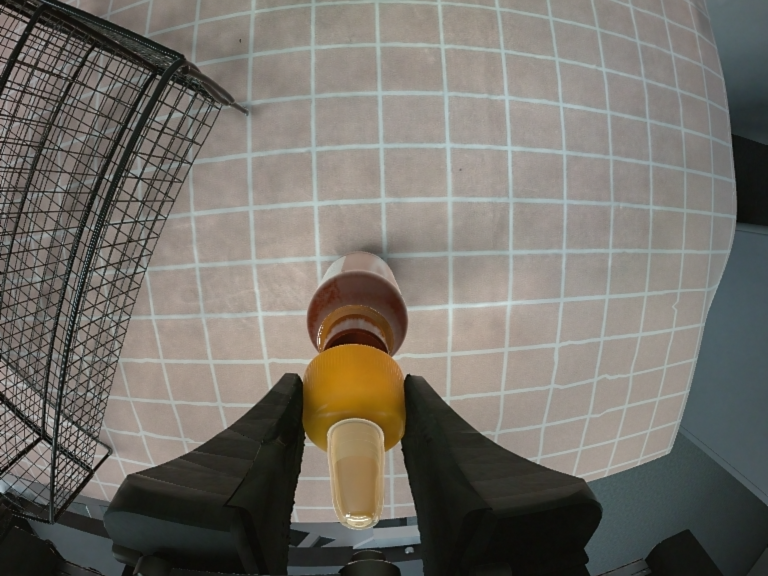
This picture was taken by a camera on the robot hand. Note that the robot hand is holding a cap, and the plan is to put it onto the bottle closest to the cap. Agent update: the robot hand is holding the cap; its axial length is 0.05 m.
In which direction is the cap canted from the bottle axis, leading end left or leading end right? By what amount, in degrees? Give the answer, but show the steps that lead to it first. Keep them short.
Leading end at (353, 383)
30 mm back along its center line: (354, 459)
If it were straight, that would be at (351, 436)
The difference has a component of 3.3 px right
At about 3.94 px/mm, that's 3.3 / 3.94 = 0.8 mm
Its back end leans asin(0.8 / 30) = 2° that way, so its leading end points left
Final answer: Left, 2 deg
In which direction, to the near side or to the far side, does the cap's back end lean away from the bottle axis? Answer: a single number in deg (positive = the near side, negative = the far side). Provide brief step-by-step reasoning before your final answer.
If it were straight, the cap would be seen about 27° from end-on
It's seen about 43° from end-on
Its back end leans 43 - 27 = 16° to the far side, so its leading end points to the near side
Final answer: -16
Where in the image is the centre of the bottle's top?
(355, 360)
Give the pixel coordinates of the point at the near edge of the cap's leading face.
(355, 343)
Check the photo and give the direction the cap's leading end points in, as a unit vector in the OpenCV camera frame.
[-0.06, -0.47, 0.88]
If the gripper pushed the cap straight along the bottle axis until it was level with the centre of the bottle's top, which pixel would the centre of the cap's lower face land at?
(354, 360)
